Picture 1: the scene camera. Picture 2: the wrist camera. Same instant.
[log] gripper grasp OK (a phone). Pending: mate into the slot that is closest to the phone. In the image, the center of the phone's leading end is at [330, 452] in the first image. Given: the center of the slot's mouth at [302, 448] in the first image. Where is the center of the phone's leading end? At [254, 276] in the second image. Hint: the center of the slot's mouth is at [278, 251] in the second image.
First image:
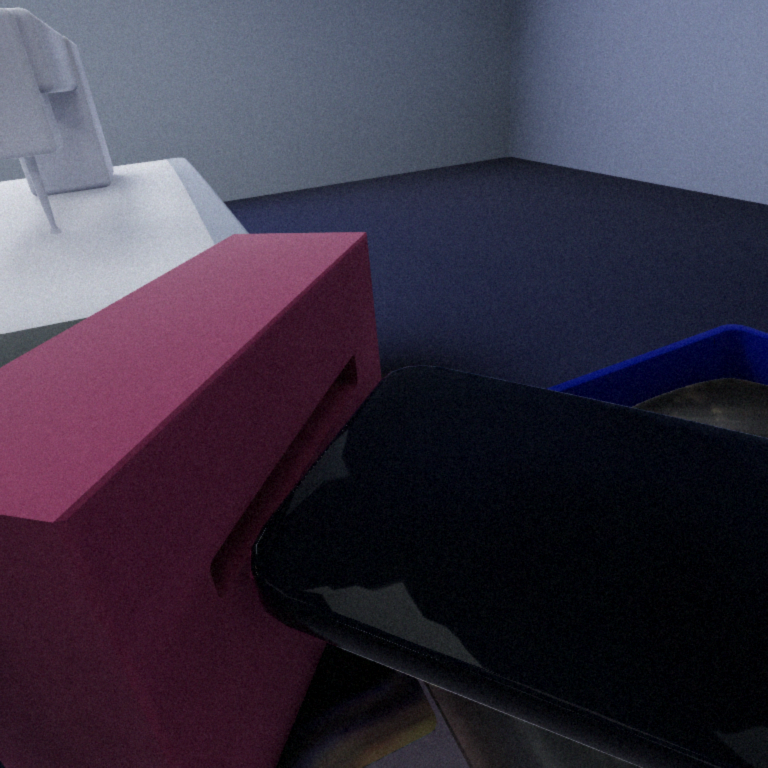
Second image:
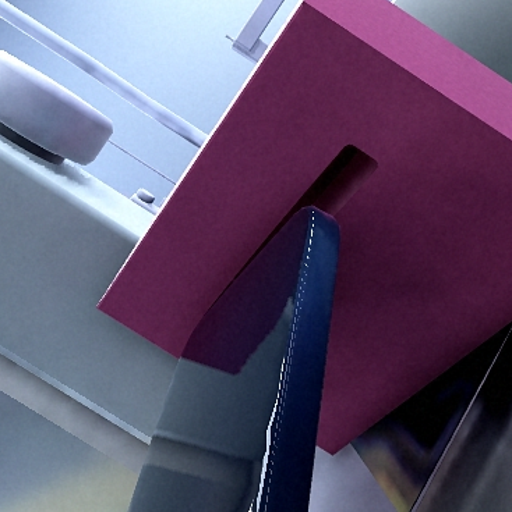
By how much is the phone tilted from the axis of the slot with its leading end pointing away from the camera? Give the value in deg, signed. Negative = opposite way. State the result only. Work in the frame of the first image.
2

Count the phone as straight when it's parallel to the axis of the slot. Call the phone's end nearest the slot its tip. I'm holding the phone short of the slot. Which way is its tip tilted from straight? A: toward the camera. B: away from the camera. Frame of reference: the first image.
B

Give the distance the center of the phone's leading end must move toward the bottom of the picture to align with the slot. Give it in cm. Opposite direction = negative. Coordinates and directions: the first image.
0.0

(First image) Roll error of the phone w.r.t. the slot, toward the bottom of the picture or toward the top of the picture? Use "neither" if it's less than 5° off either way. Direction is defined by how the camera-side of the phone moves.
neither

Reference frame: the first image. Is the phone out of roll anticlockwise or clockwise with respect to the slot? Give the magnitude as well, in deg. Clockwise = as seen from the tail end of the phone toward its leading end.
anticlockwise, 1°

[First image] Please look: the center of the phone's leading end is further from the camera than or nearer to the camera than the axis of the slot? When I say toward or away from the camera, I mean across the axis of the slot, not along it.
nearer

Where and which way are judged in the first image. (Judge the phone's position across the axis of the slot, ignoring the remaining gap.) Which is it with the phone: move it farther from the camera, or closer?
Move it farther from the camera, 6 mm.
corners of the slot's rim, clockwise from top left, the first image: [354, 352], [358, 382], [220, 602], [207, 562]
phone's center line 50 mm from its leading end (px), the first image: [547, 514]
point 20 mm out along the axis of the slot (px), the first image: [380, 456]
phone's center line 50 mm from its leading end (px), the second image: [209, 460]
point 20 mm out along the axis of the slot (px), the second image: [263, 299]
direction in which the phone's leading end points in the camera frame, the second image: [0.20, -0.58, 0.79]
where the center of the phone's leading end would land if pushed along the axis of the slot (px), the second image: [261, 254]
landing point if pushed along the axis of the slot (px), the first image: [293, 448]
